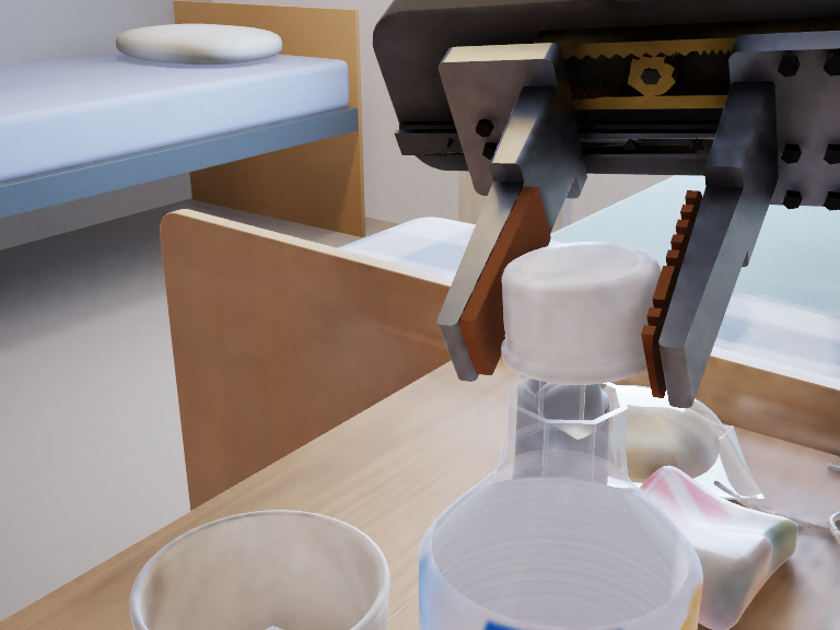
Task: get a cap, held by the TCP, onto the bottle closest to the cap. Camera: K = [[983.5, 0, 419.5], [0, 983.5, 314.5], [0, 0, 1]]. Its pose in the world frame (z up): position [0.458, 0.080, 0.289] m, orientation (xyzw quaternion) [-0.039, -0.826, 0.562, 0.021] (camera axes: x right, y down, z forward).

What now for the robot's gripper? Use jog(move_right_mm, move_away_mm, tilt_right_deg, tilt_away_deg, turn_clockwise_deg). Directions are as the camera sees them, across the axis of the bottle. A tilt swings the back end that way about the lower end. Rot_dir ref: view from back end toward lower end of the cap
jog(-2.9, 9.8, 6, 1, 0)
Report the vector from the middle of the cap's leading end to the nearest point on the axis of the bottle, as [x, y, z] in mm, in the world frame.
[0.3, -10.3, 0.0]
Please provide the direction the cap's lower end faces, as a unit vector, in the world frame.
[-0.11, 0.01, -0.99]
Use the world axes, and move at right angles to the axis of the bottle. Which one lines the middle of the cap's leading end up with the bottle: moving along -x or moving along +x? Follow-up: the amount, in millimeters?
+x, 0.3 mm
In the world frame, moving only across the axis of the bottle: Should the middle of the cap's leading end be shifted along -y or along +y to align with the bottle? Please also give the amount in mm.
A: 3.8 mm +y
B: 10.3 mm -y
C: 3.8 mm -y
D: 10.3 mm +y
B
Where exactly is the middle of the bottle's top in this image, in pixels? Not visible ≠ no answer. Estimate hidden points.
[566, 396]
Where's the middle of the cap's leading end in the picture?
[584, 350]
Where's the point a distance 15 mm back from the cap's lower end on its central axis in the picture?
[579, 273]
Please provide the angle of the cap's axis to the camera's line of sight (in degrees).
66°
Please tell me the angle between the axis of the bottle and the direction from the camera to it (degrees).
64°
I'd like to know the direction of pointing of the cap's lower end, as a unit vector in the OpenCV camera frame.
[0.12, 0.93, 0.36]
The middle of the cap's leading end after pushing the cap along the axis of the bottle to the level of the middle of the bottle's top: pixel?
[580, 420]
